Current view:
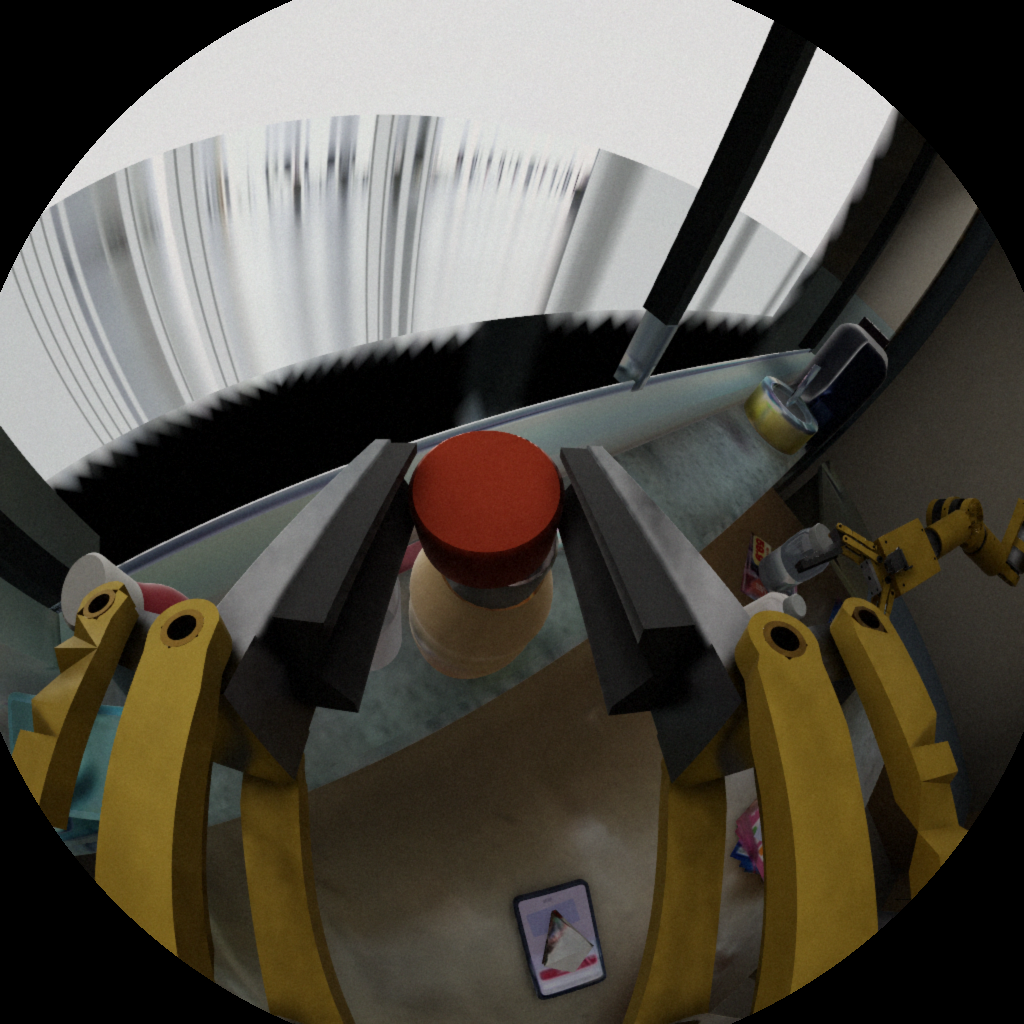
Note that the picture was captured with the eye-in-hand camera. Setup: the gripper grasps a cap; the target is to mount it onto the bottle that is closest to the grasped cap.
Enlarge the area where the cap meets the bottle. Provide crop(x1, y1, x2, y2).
crop(300, 410, 590, 700)
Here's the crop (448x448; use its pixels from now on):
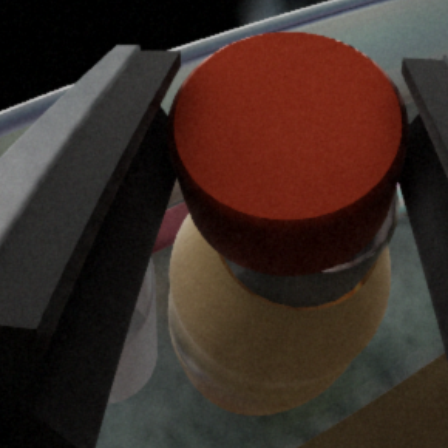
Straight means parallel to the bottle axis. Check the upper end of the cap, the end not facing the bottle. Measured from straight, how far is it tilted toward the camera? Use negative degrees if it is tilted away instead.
4°
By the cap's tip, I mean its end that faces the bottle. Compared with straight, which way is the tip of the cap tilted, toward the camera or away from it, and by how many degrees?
Away from the camera, 4°
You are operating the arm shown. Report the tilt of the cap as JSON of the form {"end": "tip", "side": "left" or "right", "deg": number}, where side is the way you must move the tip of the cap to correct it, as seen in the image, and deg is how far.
{"end": "tip", "side": "left", "deg": 9}
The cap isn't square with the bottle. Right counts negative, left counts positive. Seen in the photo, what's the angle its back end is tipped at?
9°
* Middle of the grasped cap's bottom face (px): (288, 176)
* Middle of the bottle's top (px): (313, 192)
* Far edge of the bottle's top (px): (337, 124)
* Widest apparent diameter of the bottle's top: 179 px
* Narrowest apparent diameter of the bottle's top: 155 px
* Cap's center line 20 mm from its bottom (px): (287, 115)
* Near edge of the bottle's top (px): (285, 272)
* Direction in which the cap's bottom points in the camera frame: [-0.05, 0.52, 0.85]
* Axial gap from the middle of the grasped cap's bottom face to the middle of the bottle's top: 5.0 mm
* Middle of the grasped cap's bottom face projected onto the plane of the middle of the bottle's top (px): (284, 189)
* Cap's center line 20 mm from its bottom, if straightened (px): (308, 115)
